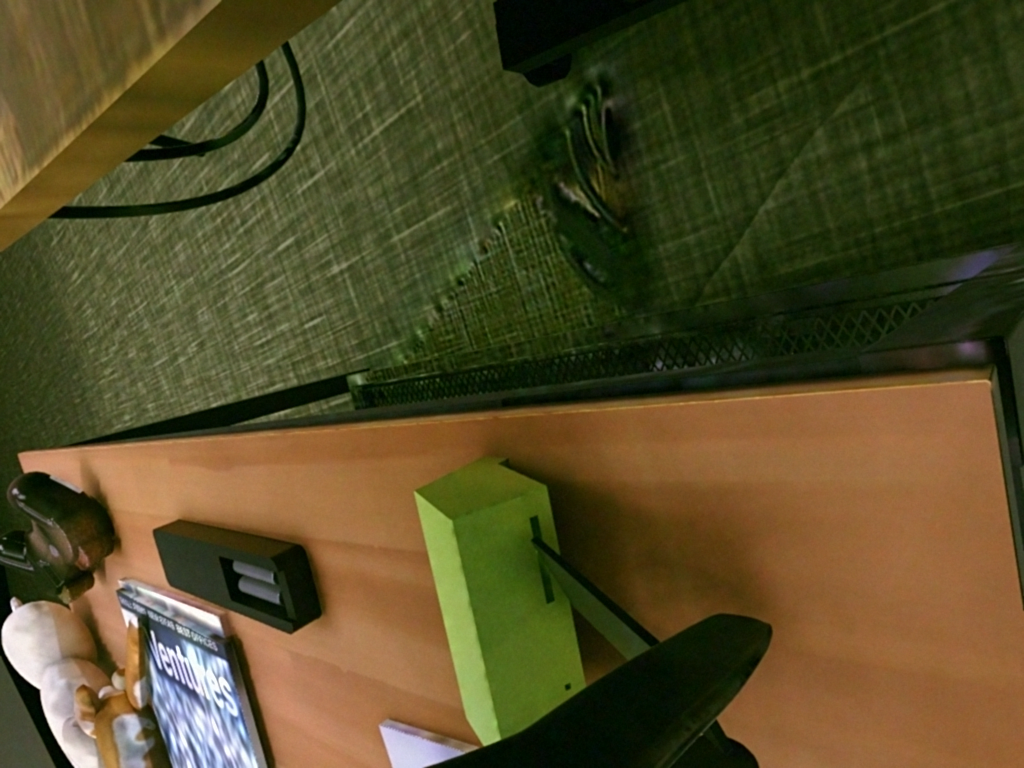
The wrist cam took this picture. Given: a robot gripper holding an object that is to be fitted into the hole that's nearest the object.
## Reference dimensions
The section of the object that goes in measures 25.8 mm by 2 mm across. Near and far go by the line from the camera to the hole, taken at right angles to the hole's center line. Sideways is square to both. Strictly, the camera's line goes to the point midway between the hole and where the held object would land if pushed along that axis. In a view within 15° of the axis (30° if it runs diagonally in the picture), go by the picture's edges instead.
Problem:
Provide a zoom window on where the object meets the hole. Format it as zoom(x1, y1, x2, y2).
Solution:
zoom(480, 420, 740, 680)
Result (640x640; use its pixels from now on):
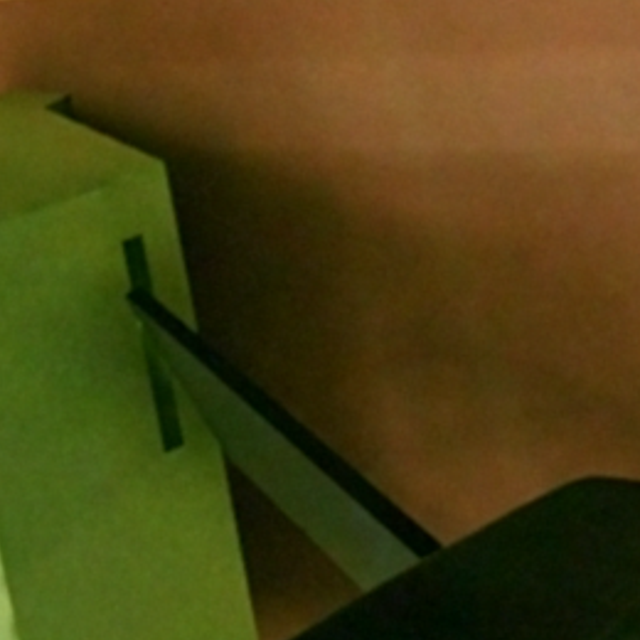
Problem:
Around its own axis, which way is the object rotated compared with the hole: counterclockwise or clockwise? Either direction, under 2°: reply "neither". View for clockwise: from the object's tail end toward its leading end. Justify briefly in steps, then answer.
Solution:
Across its leading end, its midline runs from (173, 373) to (186, 362)
Matched to the hole, that would run from (172, 370) to (187, 365)
So it's rolled about 21° counterclockwise
So: counterclockwise
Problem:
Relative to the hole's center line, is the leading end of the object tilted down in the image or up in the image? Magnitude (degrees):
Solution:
4° up
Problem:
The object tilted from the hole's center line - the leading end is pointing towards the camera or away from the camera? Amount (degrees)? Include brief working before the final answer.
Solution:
Leading end at (179, 368)
30 mm back along its center line: (309, 488)
If it were straight, that would be at (324, 469)
The difference has a component of 2.0 px towards the camera
At about 8.31 px/mm, that's 2.0 / 8.31 = 0.2 mm
Its tail end leans asin(0.2 / 30) = 0° that way
So: 0°
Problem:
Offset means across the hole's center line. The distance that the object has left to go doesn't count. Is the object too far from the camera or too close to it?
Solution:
Too far from the camera, by 3.3 mm.
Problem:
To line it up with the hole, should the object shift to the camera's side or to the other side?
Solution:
the camera's side
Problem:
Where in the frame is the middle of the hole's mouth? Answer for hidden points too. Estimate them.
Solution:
(153, 344)
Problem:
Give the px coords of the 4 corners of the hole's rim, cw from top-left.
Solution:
(121, 241), (141, 233), (184, 445), (164, 453)
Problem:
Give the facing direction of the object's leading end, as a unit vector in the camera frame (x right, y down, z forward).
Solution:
[-0.36, -0.11, 0.93]
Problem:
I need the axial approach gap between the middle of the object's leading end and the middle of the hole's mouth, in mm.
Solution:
2.2
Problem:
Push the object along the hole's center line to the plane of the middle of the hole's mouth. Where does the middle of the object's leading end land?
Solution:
(171, 361)
